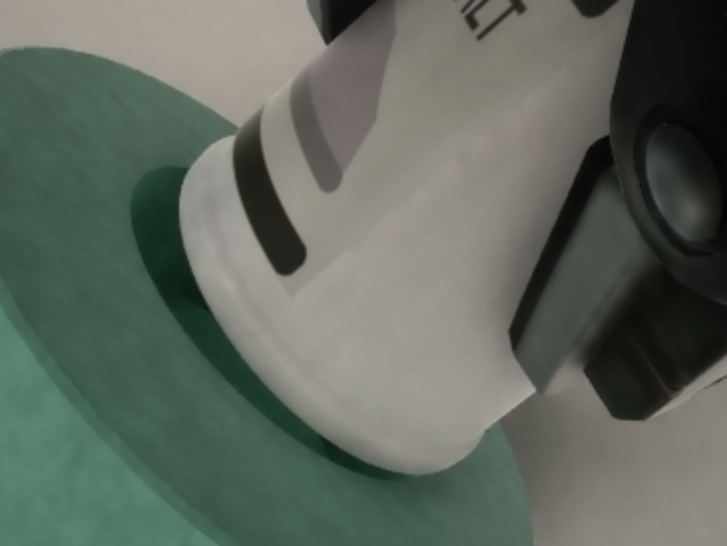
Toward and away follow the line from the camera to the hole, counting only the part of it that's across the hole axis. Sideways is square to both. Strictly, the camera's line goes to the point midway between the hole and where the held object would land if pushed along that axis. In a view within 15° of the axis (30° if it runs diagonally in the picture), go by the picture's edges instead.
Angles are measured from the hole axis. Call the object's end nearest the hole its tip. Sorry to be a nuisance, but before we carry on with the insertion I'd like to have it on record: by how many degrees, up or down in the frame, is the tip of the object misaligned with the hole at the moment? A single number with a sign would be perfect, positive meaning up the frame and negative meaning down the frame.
+3.7°
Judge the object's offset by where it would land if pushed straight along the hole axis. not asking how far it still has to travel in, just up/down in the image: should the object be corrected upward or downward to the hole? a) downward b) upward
b
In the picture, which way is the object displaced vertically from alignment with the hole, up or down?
Down
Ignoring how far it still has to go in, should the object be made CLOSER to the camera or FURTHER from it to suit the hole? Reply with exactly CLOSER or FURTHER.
CLOSER
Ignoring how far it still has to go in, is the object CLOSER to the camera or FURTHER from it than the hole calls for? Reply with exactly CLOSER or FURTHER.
FURTHER
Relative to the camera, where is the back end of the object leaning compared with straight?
Toward the camera
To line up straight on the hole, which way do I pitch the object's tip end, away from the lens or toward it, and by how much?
Toward the lens, 5.5°
